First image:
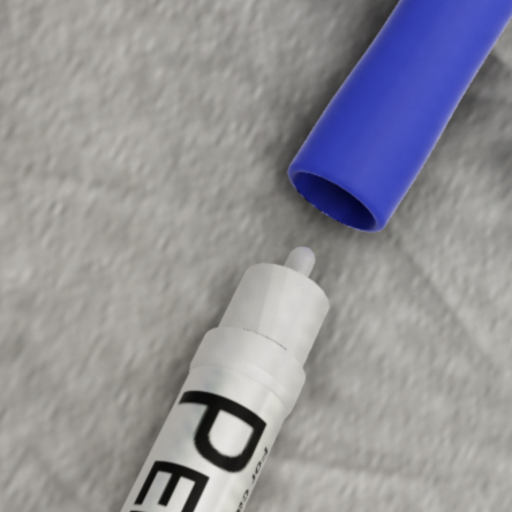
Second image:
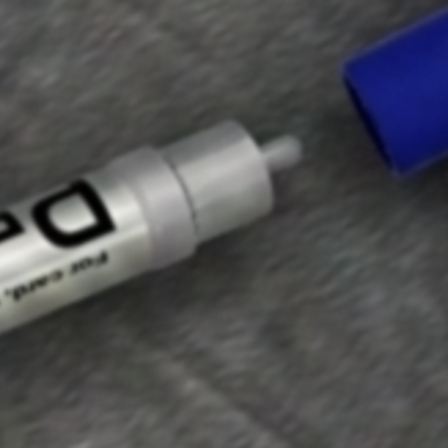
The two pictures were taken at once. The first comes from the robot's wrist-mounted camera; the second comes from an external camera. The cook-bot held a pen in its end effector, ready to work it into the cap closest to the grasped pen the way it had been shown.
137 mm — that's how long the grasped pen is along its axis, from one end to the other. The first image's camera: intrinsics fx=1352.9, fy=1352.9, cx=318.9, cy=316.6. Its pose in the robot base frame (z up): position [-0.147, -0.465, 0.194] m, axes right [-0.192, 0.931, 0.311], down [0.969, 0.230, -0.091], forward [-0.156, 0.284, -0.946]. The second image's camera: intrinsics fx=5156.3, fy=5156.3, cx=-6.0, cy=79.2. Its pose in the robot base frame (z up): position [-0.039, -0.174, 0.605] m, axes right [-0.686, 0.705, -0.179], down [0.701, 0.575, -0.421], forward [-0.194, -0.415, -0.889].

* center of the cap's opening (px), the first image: (334,201)
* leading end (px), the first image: (306,249)
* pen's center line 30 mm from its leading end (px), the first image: (223,424)
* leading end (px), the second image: (300,144)
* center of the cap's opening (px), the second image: (368,121)
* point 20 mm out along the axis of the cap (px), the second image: (228,193)
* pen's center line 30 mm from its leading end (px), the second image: (93,232)
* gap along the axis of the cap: 9.2 mm
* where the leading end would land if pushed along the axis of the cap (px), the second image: (364,112)
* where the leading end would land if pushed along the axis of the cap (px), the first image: (339,197)
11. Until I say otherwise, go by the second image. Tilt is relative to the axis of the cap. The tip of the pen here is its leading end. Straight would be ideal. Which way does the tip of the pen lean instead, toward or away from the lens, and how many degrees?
Away from the lens, 16°
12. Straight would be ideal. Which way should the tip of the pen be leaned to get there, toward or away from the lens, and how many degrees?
Toward the lens, 16°
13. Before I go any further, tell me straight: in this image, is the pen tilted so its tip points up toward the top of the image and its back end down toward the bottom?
No
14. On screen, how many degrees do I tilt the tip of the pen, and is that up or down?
4°, up
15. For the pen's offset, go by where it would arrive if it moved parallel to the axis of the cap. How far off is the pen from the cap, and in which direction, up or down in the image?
1.3 mm up
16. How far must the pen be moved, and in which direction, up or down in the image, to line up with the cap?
1.3 mm down
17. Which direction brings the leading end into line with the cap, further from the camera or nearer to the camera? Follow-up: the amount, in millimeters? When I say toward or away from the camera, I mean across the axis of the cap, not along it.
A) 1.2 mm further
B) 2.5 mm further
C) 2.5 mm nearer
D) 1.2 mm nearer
B
